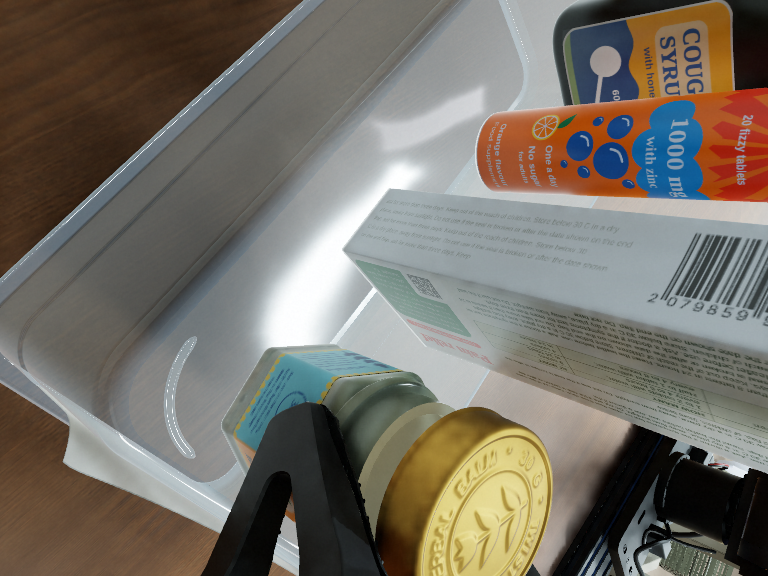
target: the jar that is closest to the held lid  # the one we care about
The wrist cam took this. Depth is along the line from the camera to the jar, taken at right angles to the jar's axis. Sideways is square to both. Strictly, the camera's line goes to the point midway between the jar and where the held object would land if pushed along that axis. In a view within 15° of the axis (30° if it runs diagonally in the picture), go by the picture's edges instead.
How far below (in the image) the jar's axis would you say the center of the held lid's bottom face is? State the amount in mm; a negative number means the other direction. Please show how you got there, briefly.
Leading end at (452, 503), jar at (417, 483)
Gap along the axis ≈ 9.8 mm
Pushed straight on, it lands at (417, 483)
Its miss has a component of 0.1 px toward the bottom of the picture
Scale that way ≈ 4.88 px/mm
Offset = 0.1 / 4.88 = 0.0 mm
Answer: 0.0
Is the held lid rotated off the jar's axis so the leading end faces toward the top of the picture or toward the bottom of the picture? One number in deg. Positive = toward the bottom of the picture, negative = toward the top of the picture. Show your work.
Leading end at (452, 503)
10 mm back along its center line: (491, 527)
If it were straight, that would be at (493, 526)
The difference has a component of 1.5 px toward the bottom of the picture
At about 5.57 px/mm, that's 1.5 / 5.57 = 0.3 mm
Its tail end leans asin(0.3 / 10) = 2° that way, so its leading end points toward the top of the picture
Answer: -2
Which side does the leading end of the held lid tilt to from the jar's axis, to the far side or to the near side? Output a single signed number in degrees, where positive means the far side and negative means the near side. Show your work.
Leading end at (452, 503)
10 mm back along its center line: (491, 527)
If it were straight, that would be at (493, 526)
The difference has a component of 1.4 px to the near side
At about 2.75 px/mm, that's 1.4 / 2.75 = 0.5 mm
Its tail end leans asin(0.5 / 10) = 3° that way, so its leading end points to the far side
Answer: 3
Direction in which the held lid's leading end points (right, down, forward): [-0.63, -0.15, 0.76]
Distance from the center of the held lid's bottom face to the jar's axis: 0.1 mm
